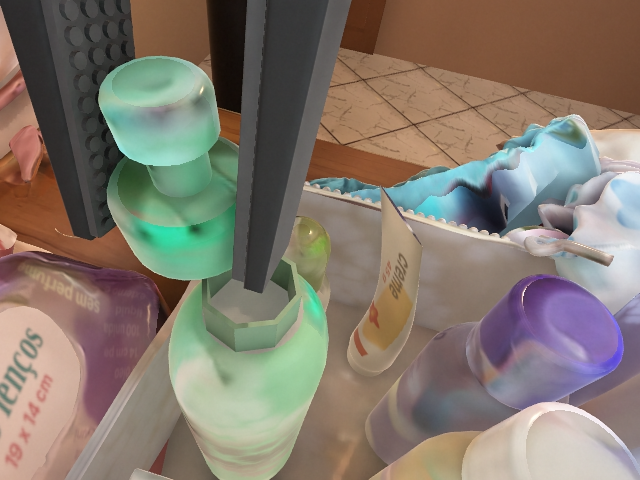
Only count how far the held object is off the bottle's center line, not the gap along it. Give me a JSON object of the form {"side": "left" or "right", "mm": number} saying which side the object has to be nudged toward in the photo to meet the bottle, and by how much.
{"side": "right", "mm": 12.6}

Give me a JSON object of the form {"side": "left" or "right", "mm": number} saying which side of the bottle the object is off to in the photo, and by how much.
{"side": "left", "mm": 12.6}

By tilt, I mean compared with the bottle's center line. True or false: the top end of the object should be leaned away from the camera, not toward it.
True

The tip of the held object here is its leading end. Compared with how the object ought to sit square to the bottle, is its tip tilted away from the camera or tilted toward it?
Away from the camera

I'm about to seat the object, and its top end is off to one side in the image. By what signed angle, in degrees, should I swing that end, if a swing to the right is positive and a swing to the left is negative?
4.4°

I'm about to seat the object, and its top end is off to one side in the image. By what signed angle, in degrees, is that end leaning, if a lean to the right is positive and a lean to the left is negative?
-4.4°

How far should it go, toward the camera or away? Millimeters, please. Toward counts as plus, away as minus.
+12.3 mm

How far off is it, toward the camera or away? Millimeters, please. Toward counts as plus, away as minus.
-12.3 mm

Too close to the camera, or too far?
Too far.
